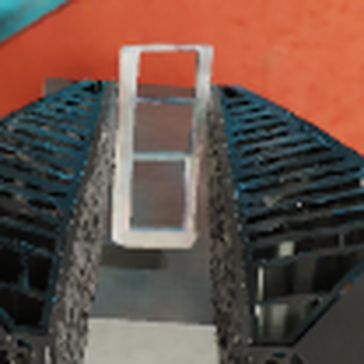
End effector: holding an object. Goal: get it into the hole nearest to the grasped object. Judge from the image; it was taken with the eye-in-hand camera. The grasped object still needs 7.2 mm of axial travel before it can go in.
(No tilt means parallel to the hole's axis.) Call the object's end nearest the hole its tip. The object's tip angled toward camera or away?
toward
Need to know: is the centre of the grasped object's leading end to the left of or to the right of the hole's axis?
Right
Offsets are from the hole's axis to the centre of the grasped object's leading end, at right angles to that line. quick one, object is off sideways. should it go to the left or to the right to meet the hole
to the left
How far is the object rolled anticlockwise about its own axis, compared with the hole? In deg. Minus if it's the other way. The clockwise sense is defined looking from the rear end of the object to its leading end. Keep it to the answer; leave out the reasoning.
3
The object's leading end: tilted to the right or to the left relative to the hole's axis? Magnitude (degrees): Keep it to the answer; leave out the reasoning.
1° right
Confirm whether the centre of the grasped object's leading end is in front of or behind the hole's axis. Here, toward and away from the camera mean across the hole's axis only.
In front
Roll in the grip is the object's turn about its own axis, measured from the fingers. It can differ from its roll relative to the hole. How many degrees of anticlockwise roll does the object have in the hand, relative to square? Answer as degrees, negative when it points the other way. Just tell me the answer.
5
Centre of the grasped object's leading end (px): (152, 244)
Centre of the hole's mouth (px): (116, 256)
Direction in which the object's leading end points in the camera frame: [-0.04, 0.91, 0.41]
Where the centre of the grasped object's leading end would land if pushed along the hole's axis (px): (149, 279)
